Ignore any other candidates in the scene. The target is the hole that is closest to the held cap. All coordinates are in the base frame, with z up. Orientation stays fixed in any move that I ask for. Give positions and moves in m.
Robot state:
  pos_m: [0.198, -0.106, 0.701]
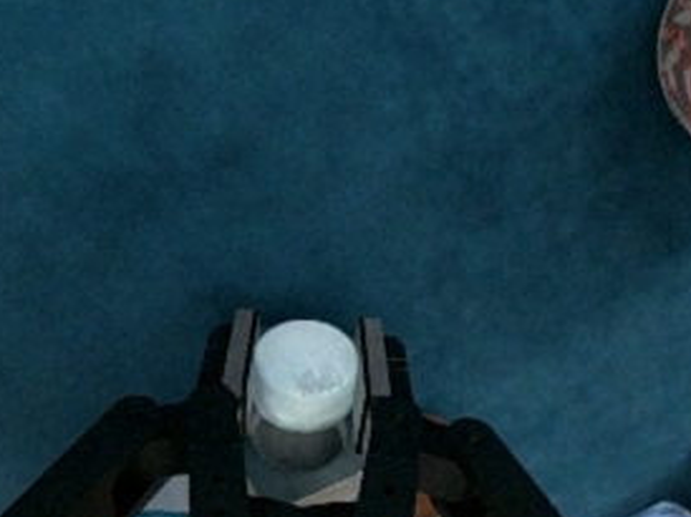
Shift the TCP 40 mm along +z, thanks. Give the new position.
[0.198, -0.106, 0.741]
